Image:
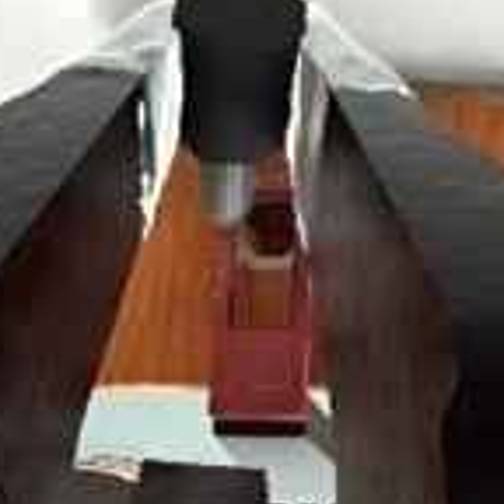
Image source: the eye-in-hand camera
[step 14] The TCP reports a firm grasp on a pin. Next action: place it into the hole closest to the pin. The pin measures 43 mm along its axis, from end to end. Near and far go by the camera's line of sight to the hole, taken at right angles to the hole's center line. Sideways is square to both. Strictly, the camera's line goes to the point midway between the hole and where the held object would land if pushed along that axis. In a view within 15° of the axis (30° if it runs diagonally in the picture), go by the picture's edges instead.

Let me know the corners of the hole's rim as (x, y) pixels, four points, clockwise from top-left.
[240, 196], [297, 194], [290, 326], [230, 327]
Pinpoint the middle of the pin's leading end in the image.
[224, 213]
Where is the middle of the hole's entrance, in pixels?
[265, 259]
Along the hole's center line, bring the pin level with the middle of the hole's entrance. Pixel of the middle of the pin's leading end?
[255, 268]
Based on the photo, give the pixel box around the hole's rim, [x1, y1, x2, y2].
[230, 194, 297, 327]
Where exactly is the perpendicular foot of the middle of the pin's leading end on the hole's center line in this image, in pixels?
[234, 204]
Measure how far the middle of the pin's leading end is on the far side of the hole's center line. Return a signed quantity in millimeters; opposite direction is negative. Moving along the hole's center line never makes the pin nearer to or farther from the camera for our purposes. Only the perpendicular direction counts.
-0.6
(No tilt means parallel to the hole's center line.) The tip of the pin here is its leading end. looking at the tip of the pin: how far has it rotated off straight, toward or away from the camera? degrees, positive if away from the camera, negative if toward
-3°
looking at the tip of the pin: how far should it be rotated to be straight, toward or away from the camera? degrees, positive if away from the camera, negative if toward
+3°
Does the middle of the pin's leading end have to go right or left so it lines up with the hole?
Right
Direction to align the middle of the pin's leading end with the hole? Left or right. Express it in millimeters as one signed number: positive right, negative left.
2.2
